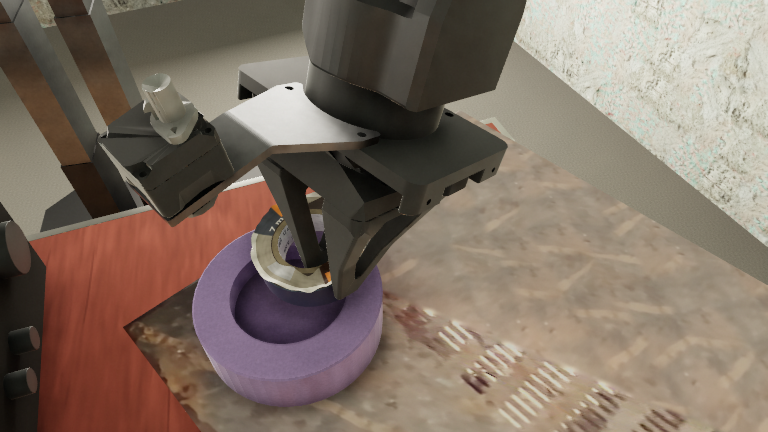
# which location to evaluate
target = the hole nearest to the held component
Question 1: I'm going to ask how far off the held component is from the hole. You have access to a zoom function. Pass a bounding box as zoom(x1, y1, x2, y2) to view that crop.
zoom(190, 102, 520, 432)
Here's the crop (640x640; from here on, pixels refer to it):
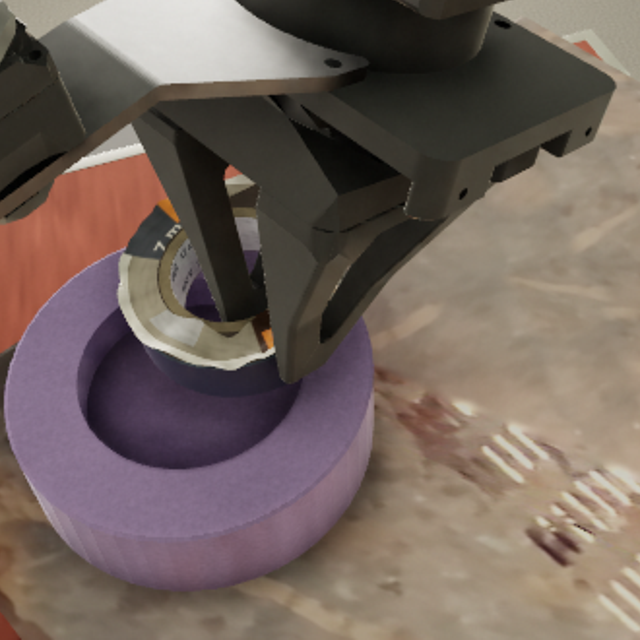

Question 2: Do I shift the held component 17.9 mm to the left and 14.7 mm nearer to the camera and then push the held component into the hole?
No. Swing the held component's rear end 6° to the right and 5° further from the camera, pivoting on its bottom. Then make that move, and push it straight in.

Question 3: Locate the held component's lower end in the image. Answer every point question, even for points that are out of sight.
(243, 300)

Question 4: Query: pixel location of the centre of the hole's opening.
(191, 366)

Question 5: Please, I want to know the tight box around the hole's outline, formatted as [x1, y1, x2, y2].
[76, 278, 303, 469]

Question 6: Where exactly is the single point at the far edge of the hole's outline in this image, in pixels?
(177, 280)

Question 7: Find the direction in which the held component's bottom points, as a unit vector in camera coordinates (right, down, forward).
[0.07, 0.57, 0.82]

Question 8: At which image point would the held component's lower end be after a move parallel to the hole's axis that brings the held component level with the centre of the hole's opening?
(245, 312)

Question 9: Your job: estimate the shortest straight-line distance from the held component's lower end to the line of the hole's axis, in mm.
23.1 mm
